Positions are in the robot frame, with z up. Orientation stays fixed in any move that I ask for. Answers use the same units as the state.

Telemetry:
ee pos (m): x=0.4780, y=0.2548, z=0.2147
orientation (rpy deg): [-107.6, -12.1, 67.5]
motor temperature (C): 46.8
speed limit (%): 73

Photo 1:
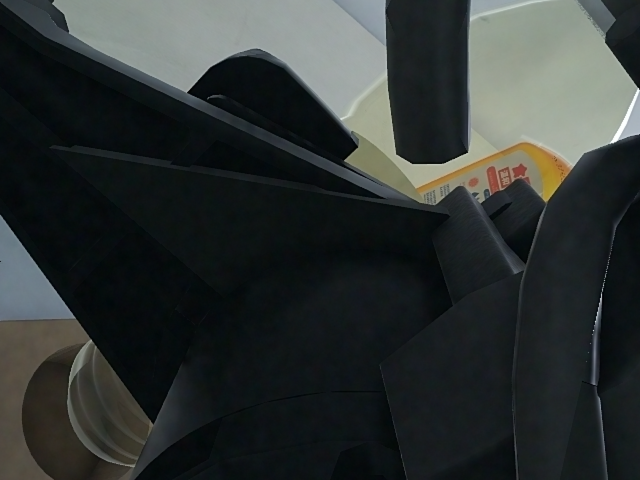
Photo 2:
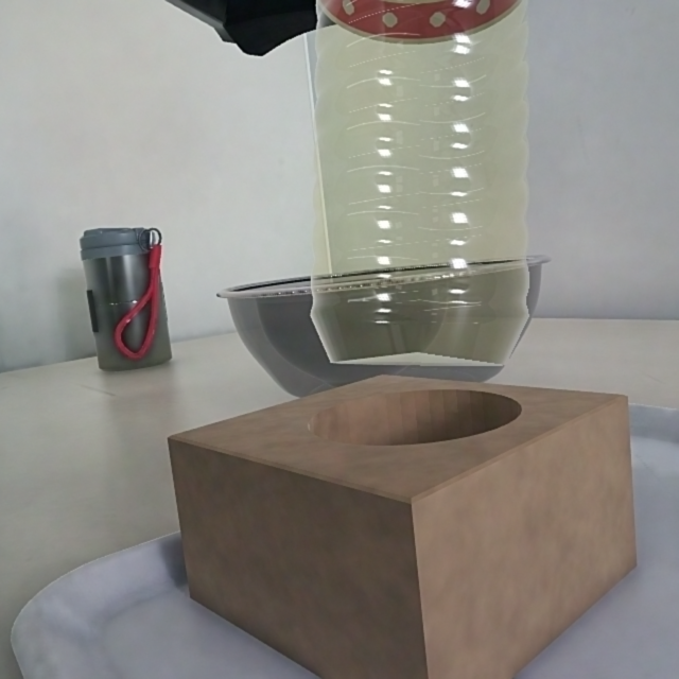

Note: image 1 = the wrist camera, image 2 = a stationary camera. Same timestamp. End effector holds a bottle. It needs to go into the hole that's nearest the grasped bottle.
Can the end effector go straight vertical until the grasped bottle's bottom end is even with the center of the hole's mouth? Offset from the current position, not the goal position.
x=0.0000, y=0.0000, z=-0.0137
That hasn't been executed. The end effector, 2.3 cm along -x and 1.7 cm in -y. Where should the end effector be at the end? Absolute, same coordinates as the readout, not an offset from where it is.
x=0.4550, y=0.2378, z=0.2147
